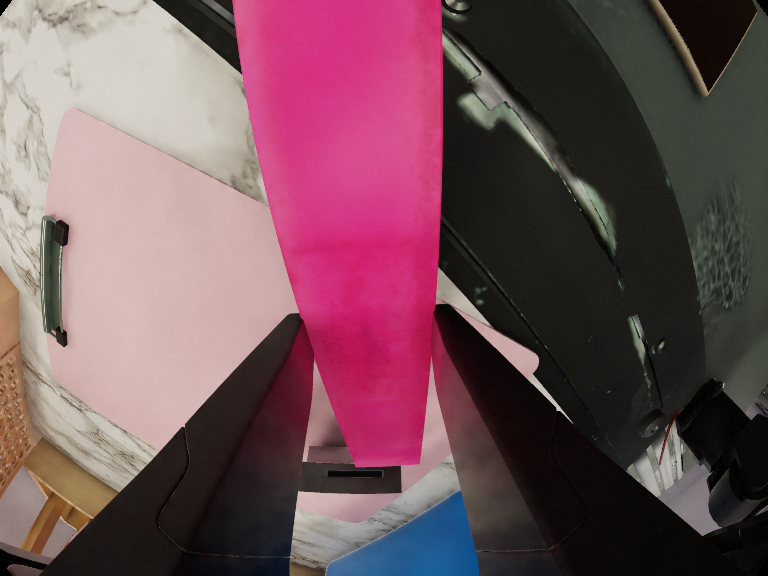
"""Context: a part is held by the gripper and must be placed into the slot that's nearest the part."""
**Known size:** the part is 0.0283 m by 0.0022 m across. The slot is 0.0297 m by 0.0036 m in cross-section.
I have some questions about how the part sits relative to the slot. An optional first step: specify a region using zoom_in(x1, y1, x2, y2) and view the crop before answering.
zoom_in(180, 196, 560, 576)
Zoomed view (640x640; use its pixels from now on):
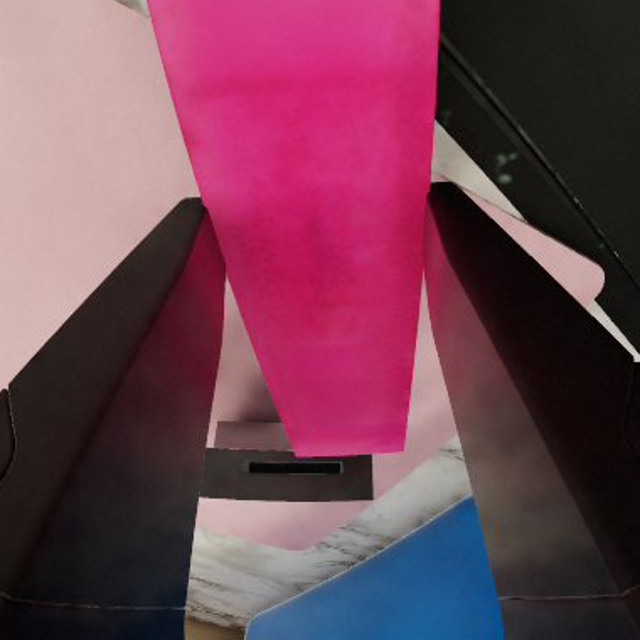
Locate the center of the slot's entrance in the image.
(290, 467)
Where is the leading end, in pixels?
(349, 452)
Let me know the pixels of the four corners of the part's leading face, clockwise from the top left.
(297, 450), (402, 444), (403, 452), (296, 457)
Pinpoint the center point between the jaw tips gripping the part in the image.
(332, 205)
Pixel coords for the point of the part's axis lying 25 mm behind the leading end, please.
(344, 417)
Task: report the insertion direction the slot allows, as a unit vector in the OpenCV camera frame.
[-0.03, 0.55, 0.84]
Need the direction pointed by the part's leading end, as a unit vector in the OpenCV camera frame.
[0.05, 0.77, 0.64]
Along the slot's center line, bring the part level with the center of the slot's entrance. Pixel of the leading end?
(347, 453)
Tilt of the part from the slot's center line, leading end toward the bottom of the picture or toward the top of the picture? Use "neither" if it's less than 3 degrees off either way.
down
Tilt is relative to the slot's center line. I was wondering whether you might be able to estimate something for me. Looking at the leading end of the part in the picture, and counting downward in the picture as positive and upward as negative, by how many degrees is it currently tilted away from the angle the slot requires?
+17°
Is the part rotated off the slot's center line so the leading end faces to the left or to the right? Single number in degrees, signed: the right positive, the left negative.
5
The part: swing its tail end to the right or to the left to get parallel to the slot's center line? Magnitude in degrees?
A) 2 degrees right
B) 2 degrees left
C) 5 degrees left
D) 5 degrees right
D
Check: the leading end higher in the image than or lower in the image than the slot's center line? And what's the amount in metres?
0.005 m higher
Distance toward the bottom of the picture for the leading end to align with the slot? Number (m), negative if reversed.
0.005
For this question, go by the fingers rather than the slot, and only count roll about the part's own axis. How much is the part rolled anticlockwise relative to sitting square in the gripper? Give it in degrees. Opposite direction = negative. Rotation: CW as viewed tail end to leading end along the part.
0
